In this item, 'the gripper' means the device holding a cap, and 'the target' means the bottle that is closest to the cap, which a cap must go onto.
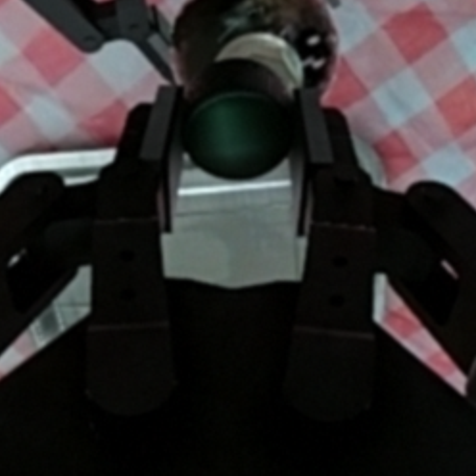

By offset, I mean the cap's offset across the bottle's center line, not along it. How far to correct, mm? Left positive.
-6.4 mm
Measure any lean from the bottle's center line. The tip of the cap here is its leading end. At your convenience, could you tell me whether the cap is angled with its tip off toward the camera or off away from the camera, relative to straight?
Toward
